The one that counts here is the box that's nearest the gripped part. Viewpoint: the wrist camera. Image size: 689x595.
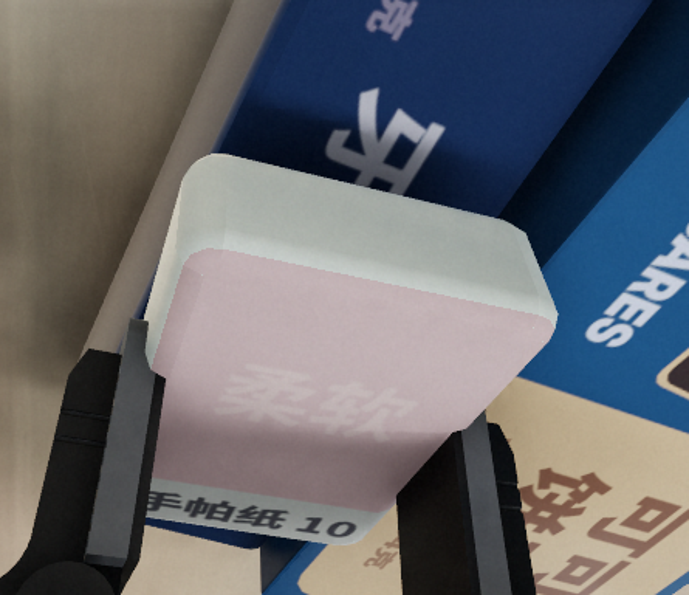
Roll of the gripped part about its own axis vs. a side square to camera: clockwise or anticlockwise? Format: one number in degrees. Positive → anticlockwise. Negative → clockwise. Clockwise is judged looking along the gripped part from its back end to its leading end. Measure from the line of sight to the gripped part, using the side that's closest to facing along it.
-20

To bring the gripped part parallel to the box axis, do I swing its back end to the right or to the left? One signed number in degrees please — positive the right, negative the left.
+1

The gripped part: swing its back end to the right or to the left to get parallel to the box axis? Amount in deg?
Right, 1 degree

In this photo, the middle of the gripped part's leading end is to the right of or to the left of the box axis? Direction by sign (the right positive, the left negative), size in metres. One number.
+0.0005

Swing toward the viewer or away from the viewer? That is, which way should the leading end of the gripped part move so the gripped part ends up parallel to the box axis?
Away

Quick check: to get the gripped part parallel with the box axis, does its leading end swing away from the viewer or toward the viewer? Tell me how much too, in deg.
Away, 8 degrees

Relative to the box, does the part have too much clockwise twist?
No.

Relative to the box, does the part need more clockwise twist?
Yes.
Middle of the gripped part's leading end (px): (291, 332)
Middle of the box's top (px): (287, 300)
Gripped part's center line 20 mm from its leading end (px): (292, 425)
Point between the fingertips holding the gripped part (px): (294, 400)
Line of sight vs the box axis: 40 degrees
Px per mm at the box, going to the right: 5.2
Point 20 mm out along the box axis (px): (290, 375)
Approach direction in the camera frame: [-0.03, -0.63, 0.77]
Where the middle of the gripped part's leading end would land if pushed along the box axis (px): (290, 300)
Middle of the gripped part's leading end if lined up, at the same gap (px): (288, 332)
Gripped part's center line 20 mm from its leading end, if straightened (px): (294, 415)
